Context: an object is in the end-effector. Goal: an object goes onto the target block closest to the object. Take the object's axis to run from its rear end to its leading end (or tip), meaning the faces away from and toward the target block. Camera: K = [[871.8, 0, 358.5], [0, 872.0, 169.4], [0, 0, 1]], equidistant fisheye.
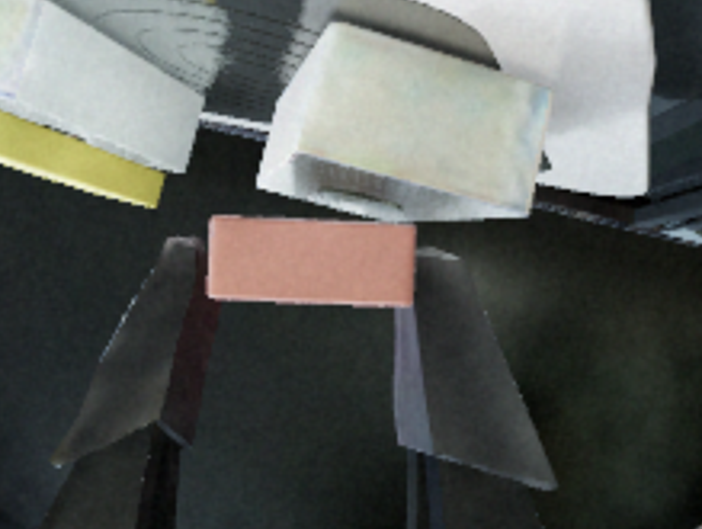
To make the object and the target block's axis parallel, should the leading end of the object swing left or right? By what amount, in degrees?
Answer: Right, 12°
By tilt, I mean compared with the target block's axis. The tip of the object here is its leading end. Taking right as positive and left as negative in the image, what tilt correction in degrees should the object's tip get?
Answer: 12°
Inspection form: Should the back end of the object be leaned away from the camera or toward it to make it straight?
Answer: The back end should be leaned 4° toward the camera.
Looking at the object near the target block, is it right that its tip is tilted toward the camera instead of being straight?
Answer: Yes
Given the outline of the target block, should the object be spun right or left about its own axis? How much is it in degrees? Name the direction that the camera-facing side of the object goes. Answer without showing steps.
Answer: Right, 9°
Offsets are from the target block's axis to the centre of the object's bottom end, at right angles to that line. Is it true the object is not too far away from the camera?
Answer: Yes
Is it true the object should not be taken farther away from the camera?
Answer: No
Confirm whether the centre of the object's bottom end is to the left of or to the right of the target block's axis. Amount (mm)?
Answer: Left, 7.6 mm
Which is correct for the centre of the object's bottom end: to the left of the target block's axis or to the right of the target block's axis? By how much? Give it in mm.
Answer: Left, 7.6 mm
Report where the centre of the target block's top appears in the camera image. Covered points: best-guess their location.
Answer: (362, 203)
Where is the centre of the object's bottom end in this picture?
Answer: (314, 217)
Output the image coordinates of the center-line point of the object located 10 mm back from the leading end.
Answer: (311, 279)
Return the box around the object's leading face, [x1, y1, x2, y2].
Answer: [209, 210, 418, 221]
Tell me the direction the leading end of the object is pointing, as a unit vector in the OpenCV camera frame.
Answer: [0.04, -1.00, 0.06]
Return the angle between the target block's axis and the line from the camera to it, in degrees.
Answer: 85°
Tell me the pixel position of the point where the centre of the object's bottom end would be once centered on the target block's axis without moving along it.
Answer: (355, 235)
